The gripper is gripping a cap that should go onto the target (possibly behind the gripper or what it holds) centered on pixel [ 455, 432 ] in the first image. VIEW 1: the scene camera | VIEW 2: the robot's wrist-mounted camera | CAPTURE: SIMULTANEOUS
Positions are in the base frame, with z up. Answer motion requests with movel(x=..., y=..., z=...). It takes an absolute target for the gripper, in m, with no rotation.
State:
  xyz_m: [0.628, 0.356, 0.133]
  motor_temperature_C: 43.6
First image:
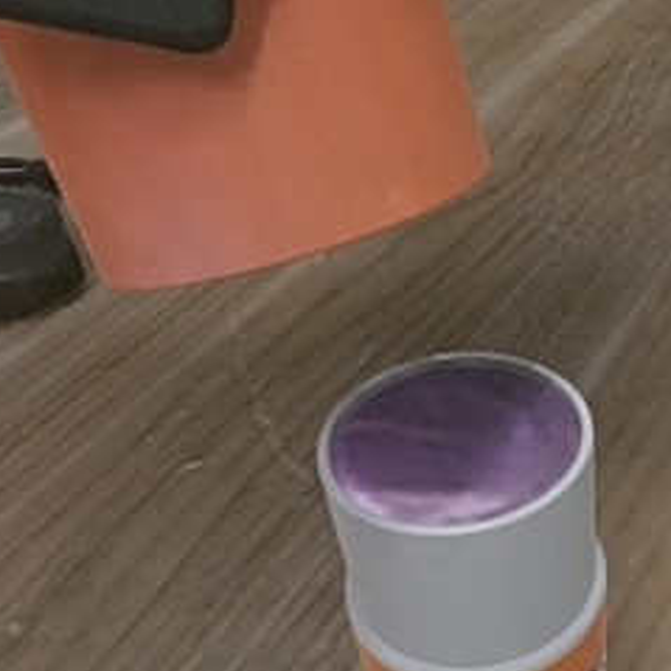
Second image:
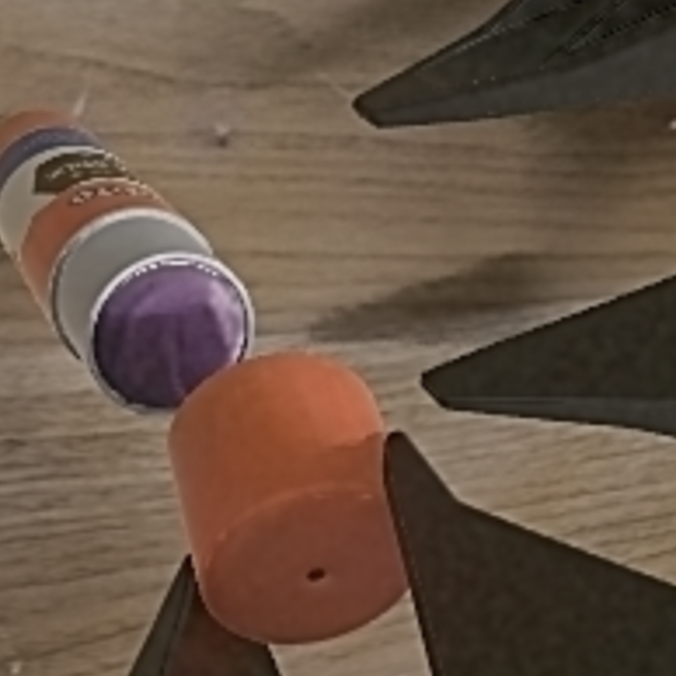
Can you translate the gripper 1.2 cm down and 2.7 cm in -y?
movel(x=0.628, y=0.329, z=0.121)
